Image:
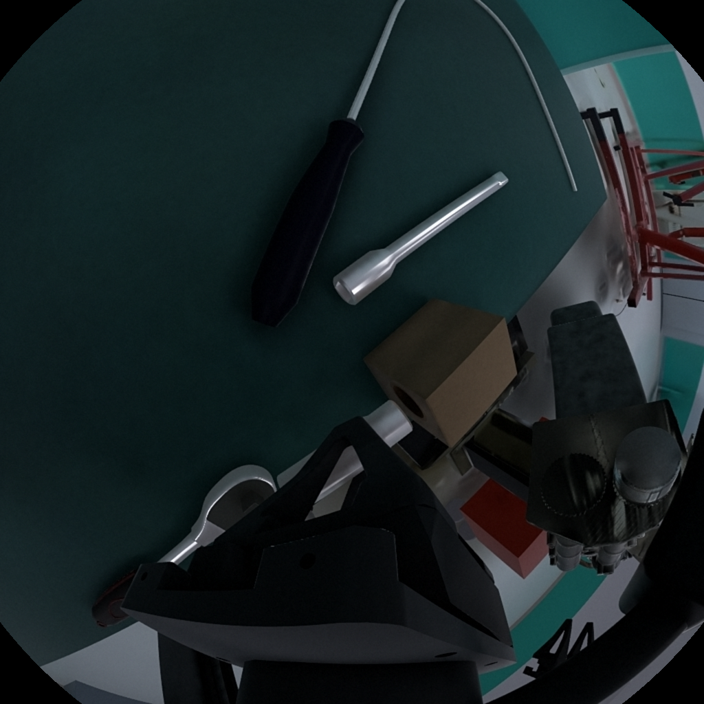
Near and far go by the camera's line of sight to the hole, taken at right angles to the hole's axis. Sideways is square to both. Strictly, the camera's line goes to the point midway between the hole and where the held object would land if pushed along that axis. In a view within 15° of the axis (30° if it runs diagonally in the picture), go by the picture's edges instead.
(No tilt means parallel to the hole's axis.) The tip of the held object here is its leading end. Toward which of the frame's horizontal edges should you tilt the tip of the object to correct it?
Toward the top edge

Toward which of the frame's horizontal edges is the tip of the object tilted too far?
Toward the bottom edge

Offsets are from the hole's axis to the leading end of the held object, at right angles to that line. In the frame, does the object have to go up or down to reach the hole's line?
It has to go up in the frame.

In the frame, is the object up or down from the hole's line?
It's down from the line in the frame.
